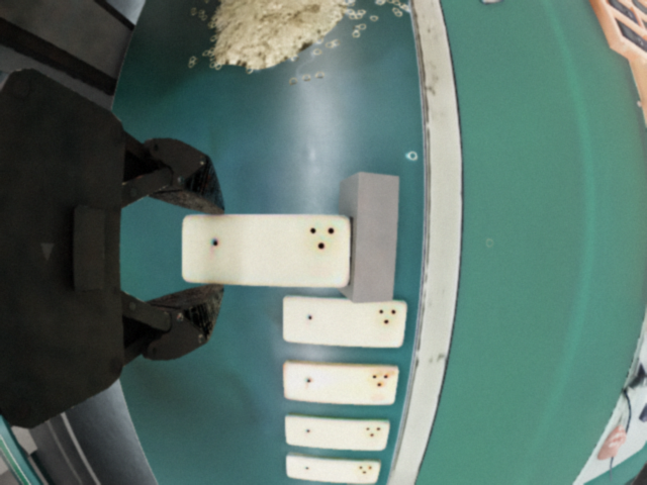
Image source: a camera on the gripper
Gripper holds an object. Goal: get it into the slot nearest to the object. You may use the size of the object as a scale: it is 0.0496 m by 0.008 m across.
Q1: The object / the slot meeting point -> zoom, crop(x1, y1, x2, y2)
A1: crop(100, 120, 420, 440)
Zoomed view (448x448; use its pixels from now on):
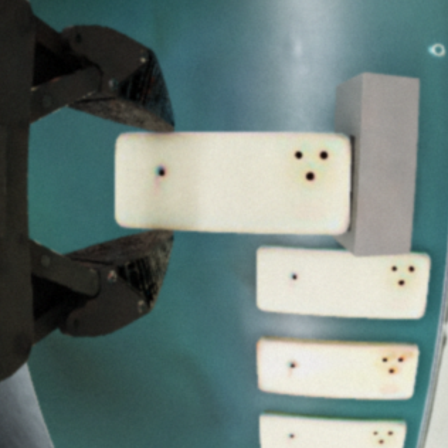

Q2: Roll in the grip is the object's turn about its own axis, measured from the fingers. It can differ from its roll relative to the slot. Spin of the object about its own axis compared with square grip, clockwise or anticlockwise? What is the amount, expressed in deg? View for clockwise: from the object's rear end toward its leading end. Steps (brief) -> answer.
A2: Across its leading end, its midline runs from (349, 229) to (350, 138)
Square in the fingers, that would run from (349, 229) to (350, 138)
So it's rolled about 0°
Final answer: 0°

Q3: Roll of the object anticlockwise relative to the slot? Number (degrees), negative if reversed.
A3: +5

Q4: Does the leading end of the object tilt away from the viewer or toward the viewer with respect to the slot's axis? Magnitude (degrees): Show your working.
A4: If it were straight, the object would be seen about 72° from end-on
It's seen about 83° from end-on
Its rear end leans 83 - 72 = 11° away from the viewer, so its leading end points toward the viewer
Final answer: 11° toward
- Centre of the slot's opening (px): (350, 184)
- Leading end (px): (349, 184)
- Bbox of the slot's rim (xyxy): [345, 135, 355, 234]
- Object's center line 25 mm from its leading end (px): (299, 183)
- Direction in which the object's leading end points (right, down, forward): [1.00, 0.01, 0.02]
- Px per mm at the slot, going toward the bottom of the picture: 1.9
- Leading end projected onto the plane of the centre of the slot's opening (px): (355, 184)
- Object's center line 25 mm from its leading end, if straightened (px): (300, 183)
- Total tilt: 12°
